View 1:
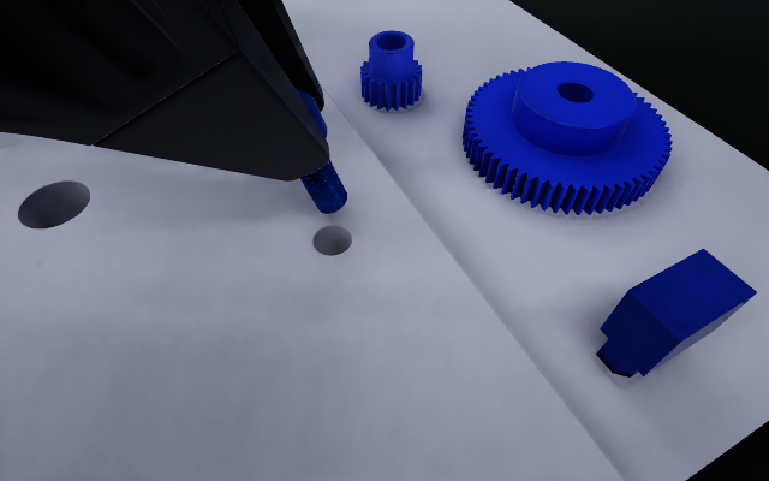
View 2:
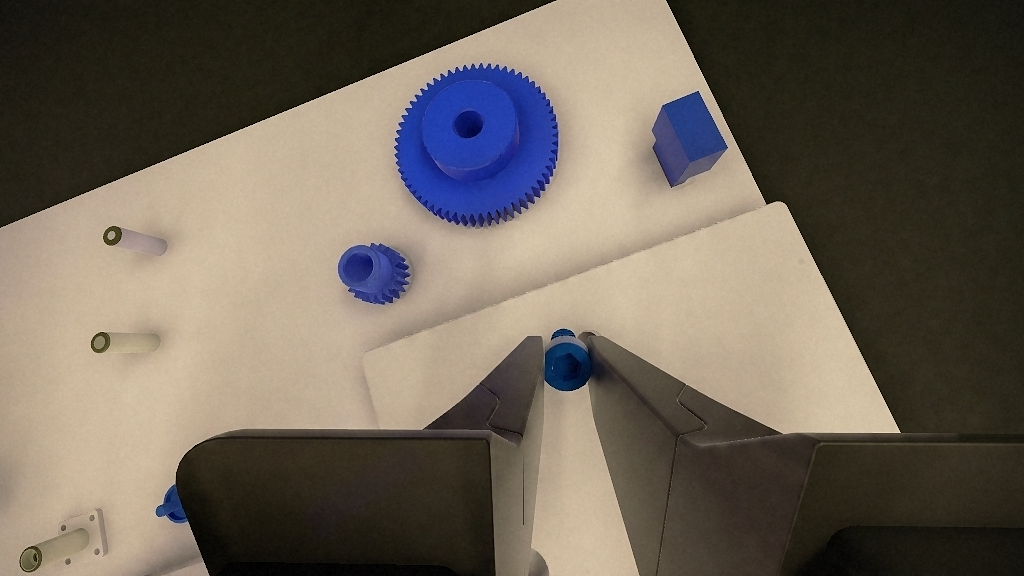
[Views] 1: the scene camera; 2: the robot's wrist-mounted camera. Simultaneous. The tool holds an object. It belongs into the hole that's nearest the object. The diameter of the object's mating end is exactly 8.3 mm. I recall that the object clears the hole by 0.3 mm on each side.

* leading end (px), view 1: [332, 200]
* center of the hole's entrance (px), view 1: [332, 239]
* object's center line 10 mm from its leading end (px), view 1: [317, 172]
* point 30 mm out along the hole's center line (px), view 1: [317, 140]
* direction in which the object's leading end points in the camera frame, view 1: [0.26, 0.56, 0.79]
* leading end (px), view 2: [563, 340]
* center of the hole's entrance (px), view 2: [590, 344]
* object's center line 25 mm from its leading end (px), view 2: [566, 364]
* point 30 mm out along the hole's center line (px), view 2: [598, 343]
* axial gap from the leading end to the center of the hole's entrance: 4.5 mm
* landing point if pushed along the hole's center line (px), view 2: [563, 341]
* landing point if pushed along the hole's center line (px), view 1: [334, 212]

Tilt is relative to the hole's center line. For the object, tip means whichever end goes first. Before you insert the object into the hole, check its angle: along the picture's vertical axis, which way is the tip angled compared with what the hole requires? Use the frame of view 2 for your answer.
Up

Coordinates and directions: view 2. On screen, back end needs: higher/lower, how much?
Higher, 15°

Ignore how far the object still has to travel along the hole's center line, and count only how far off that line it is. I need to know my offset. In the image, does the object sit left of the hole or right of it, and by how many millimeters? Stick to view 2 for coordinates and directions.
Left of it, 8.6 mm

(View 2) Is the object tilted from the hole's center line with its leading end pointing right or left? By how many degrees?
left, 1 degree

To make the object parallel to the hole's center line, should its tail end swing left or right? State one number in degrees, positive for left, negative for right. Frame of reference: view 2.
+1

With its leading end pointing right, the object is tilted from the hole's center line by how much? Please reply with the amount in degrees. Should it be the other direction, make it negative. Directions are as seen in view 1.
+15

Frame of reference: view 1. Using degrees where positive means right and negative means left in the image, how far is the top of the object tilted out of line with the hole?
-15°
